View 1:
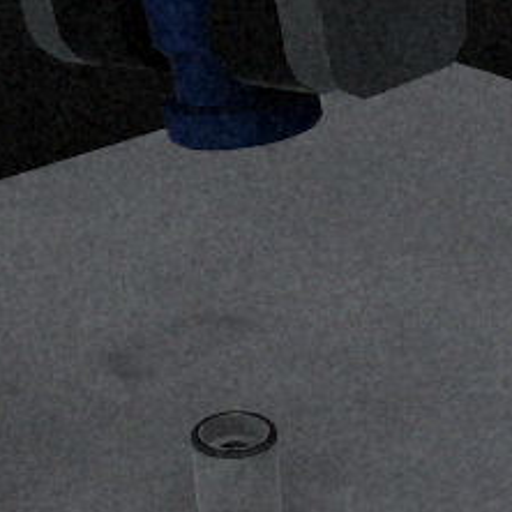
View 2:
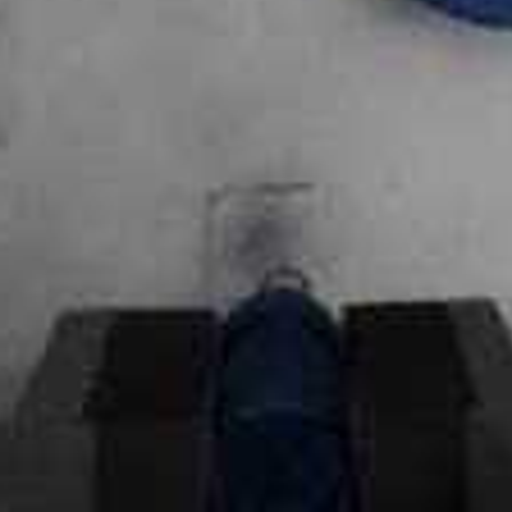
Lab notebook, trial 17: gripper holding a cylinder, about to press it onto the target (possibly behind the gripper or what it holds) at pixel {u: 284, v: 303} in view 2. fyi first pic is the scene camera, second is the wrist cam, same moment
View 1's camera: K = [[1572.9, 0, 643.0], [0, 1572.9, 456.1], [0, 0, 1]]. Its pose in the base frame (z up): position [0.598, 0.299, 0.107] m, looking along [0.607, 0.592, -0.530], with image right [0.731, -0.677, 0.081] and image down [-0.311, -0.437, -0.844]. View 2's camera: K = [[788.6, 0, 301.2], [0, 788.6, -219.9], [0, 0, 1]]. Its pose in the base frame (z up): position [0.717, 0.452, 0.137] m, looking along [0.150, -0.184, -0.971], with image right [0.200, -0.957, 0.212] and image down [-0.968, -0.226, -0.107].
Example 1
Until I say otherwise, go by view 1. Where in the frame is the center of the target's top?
[234, 431]

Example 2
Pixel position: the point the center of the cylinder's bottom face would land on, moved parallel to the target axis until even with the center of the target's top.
[260, 377]

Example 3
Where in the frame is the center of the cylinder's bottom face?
[247, 129]

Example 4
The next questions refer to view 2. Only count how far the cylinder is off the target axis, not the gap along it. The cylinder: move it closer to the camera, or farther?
Farther

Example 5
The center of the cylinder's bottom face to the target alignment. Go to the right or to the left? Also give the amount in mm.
right, 2.7 mm

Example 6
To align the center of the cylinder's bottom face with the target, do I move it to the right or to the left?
right

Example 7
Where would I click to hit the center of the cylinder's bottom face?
[277, 357]

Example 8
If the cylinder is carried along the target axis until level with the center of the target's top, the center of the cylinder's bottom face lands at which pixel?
[241, 238]

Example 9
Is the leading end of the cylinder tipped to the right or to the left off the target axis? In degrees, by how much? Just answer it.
right, 10°

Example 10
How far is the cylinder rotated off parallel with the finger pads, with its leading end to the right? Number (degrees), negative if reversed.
0

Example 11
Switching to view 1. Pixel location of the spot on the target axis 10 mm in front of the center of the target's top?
[228, 341]

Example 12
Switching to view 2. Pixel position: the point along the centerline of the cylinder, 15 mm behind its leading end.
[278, 475]

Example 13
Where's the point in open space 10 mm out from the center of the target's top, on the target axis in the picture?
[299, 345]

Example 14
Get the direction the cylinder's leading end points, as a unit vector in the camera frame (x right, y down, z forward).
[-0.04, 0.06, 1.00]

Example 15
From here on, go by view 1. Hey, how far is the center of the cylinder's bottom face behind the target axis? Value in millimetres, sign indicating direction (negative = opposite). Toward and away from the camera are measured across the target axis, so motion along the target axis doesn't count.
10.4

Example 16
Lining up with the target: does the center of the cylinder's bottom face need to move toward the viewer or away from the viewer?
toward

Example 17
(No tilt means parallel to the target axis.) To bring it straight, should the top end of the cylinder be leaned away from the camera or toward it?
Lean it 6 degrees toward the camera.

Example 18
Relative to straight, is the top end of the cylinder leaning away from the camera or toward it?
It leans 6 degrees away from the camera.
